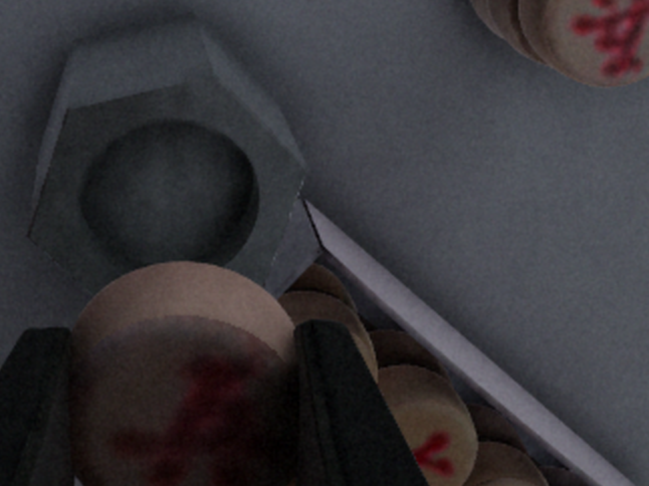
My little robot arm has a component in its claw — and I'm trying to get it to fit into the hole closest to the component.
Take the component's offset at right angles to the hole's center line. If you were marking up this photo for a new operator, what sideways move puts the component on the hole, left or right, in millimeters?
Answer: Right, 0.8 mm
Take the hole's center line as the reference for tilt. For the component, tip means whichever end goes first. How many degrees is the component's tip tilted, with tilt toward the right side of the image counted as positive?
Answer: 6°
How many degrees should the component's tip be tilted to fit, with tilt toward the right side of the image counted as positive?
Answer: -6°
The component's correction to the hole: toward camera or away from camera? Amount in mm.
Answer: Away from camera, 6.3 mm.
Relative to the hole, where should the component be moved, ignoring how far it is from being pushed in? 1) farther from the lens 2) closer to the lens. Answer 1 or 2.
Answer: 1
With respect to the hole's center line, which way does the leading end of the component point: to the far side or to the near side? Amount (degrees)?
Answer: Far side, 1°
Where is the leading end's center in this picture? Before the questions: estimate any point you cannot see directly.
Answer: [184, 360]
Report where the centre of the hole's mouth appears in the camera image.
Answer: [168, 204]
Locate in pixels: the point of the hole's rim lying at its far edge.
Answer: [180, 284]
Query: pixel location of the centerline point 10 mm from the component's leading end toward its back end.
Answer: [183, 430]
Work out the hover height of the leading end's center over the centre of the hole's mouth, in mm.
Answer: 43.0 mm
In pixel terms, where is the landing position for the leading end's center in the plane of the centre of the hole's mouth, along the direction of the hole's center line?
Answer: [158, 169]
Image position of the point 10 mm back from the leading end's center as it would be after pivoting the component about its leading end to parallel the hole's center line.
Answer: [194, 431]
